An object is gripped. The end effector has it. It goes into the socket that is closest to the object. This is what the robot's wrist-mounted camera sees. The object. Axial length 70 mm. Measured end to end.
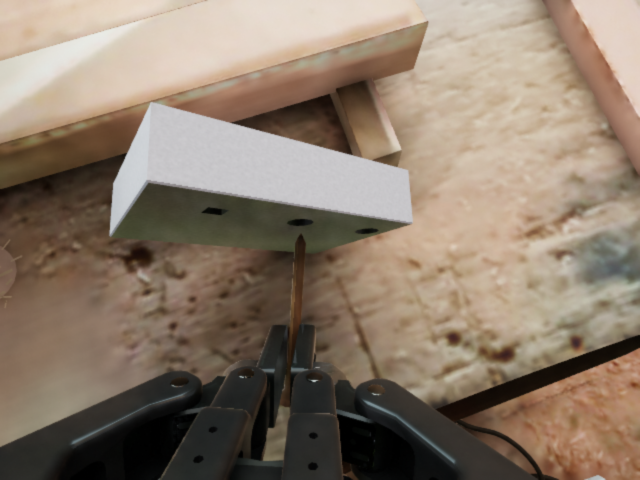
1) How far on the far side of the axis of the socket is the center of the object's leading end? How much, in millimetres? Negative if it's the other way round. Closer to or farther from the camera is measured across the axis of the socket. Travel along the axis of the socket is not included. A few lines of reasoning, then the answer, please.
Leading end at (301, 232), socket at (300, 222)
Gap along the axis ≈ 2.7 mm
Pushed straight in, it lands at (300, 226)
Its miss has a component of 3.6 px farther from the camera
Scale that way ≈ 0.63 px/mm
Offset = 3.6 / 0.63 = 5.7 mm
Answer: 5.7

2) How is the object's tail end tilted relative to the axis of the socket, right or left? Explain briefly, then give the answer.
Leading end at (301, 232)
30 mm back along its center line: (296, 305)
If it were straight, that would be at (303, 307)
The difference has a component of 6.9 px left
At about 2.51 px/mm, that's 6.9 / 2.51 = 2.7 mm
Its tail end leans asin(2.7 / 30) = 5° that way, so its leading end points right
Answer: Left

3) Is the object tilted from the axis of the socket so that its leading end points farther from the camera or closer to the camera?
Closer

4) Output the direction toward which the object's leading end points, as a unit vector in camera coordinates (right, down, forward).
[0.07, -1.00, -0.06]

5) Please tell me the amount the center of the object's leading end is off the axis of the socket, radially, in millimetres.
5.8 mm
